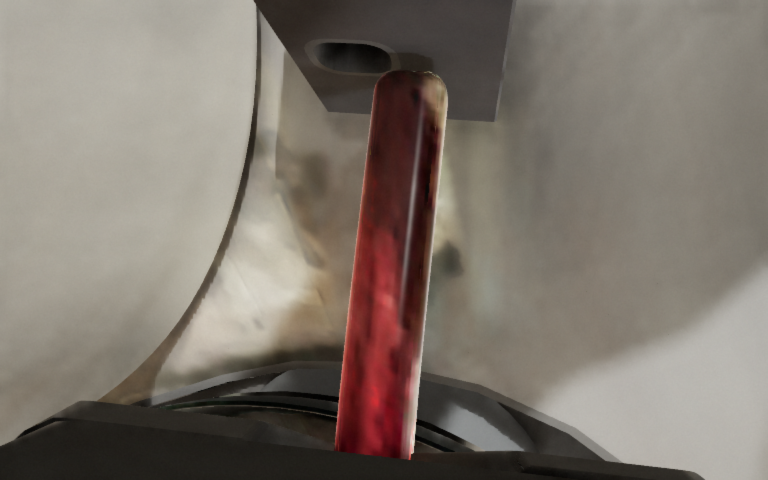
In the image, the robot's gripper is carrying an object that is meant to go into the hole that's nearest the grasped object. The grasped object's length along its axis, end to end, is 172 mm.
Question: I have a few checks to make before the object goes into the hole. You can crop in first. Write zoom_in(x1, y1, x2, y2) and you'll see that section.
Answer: zoom_in(260, 0, 610, 350)
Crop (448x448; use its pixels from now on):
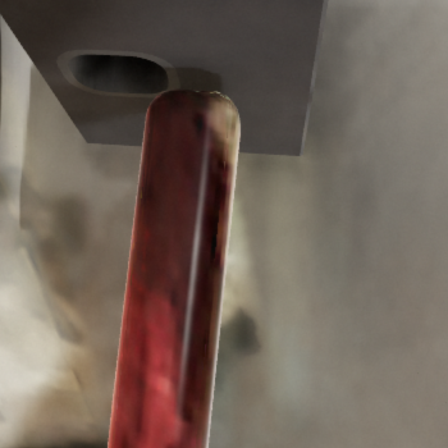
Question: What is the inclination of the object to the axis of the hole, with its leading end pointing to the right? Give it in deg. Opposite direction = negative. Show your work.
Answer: Leading end at [196, 95]
50 mm back along its center line: [165, 400]
If it were straight, that would be at [163, 400]
The difference has a component of 2.3 px to the right
At about 6.33 px/mm, that's 2.3 / 6.33 = 0.4 mm
Its back end leans asin(0.4 / 50) = 0° that way
Answer: 0
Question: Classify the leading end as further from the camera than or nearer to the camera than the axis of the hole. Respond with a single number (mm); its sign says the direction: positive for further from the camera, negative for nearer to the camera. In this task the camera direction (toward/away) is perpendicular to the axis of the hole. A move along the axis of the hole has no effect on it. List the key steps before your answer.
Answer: Leading end at [196, 95], hole at [119, 75]
Gap along the axis ≈ 2.8 mm
Pushed straight in, it lands at [198, 79]
Its miss has a component of 5.4 px nearer to the camera
Scale that way ≈ 2.51 px/mm
Offset = 5.4 / 2.51 = 2.2 mm
Answer: -2.2
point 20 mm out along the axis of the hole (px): [105, 191]
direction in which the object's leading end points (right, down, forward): [0.10, -0.99, 0.09]
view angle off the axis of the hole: 67 degrees
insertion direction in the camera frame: [0.11, -0.99, 0.11]
